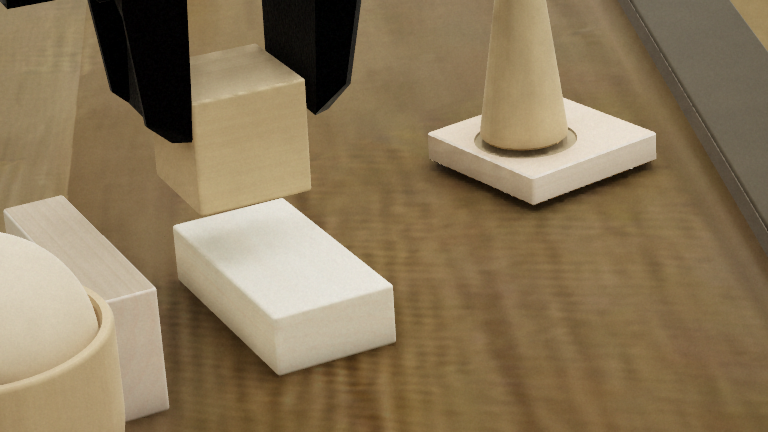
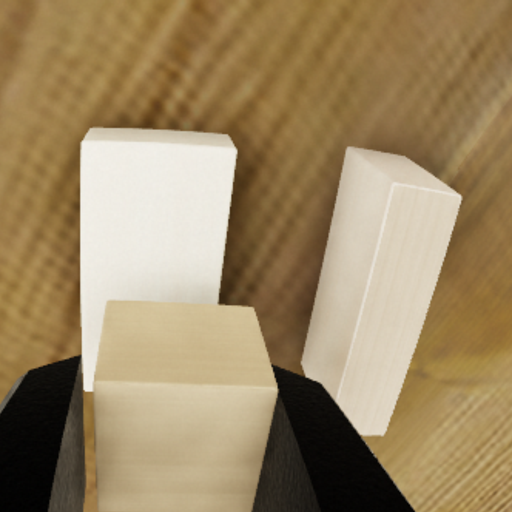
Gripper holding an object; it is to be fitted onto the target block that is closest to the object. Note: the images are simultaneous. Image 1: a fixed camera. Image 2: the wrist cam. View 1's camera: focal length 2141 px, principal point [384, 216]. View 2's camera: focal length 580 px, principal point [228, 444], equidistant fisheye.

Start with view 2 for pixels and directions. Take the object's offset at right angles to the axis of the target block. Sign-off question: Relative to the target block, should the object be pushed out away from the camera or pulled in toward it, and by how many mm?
In toward the camera, 11.0 mm
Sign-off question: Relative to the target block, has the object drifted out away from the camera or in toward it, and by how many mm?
Out away from the camera, 11.0 mm
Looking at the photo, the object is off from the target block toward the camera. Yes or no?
No
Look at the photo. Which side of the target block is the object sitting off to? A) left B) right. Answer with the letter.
B
